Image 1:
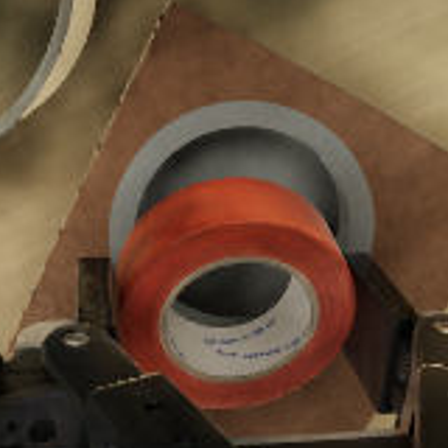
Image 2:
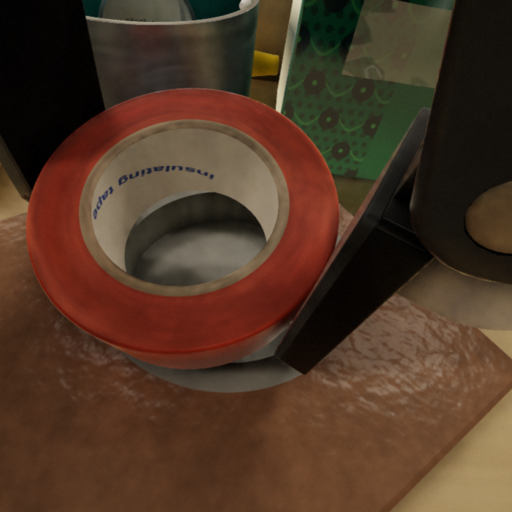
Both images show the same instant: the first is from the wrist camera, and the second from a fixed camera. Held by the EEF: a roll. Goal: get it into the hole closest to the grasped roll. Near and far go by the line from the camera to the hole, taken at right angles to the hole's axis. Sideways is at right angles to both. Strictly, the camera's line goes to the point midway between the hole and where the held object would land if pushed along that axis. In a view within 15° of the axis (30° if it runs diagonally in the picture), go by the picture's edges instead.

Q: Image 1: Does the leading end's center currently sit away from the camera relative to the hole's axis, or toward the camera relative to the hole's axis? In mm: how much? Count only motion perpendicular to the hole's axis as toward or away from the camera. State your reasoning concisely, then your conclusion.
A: Image 1: leading end at [227, 274], hole at [244, 235]
Image 2: leading end at [196, 250], hole at [229, 262]
Let g be the gap along the axis, d the offset away from image 1's camera, and s the offset to the right in image 1
s ≈ -7.0 mm
In image 1 it looks 7.1 mm out along the axis: 0.34 g + 0.94 d + 0.05 s = 7.1
In image 2 it looks 1.9 mm out along the axis: 0.63 g - 0.77 d - 0.1 s = 1.9
Solving: g = 8.0 mm, d = 5.0 mm
Answer: away, 5.0 mm
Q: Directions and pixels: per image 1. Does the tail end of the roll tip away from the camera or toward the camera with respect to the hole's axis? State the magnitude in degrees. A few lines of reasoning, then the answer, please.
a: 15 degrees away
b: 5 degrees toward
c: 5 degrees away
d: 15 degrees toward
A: If it were straight, the roll would be seen about 22° from end-on
It's seen about 37° from end-on
Its tail end leans 37 - 22 = 15° away from the camera, so its leading end points toward the camera
Answer: a
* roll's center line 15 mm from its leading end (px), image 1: [237, 313]
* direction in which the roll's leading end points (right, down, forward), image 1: [-0.02, -0.61, 0.79]
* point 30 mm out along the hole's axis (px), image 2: [239, 156]
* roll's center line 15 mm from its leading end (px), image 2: [187, 212]
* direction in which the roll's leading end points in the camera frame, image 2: [-0.02, 0.34, 0.94]
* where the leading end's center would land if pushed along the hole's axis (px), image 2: [197, 271]
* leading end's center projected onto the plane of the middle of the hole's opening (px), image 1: [223, 262]
